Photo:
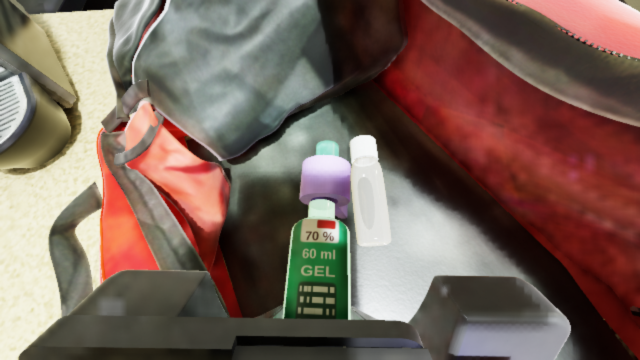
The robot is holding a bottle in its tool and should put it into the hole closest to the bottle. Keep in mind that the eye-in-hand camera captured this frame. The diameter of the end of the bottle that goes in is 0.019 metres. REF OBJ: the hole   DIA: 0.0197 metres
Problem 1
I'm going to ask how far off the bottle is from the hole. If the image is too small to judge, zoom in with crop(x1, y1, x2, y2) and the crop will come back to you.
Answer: crop(230, 170, 390, 330)
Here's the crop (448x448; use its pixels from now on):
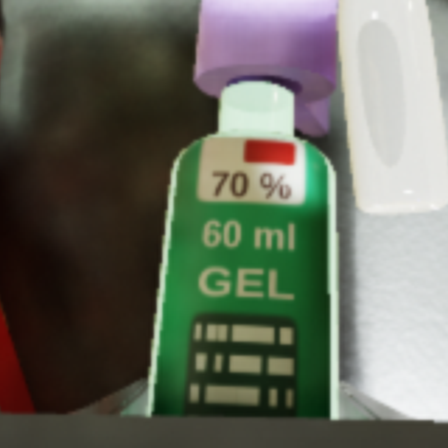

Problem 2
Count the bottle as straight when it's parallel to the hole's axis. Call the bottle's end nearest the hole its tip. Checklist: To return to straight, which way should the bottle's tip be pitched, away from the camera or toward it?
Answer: The tip should be pitched 9° toward the camera.

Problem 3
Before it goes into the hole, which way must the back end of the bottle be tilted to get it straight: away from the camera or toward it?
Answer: The back end must be tilted 9° away from the camera.

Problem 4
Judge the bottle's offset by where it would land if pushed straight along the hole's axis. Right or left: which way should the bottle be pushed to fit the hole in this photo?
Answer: It should be pushed to the right.

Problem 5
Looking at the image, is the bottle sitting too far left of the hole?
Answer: Yes

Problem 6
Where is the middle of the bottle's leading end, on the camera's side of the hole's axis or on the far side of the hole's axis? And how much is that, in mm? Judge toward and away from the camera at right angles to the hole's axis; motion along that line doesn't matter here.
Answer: Unclear from this view: somewhere between 1.0 mm to the camera's side and 10.0 mm to the far side. A closer look or another angle would help.
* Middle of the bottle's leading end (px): (257, 98)
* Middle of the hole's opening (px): (264, 86)
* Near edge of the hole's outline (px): (265, 75)
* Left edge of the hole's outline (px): (226, 84)
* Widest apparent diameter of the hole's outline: 77 px
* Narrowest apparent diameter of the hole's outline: 23 px
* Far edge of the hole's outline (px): (264, 97)
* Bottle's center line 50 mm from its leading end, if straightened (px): (245, 304)
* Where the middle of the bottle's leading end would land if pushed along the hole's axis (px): (257, 90)
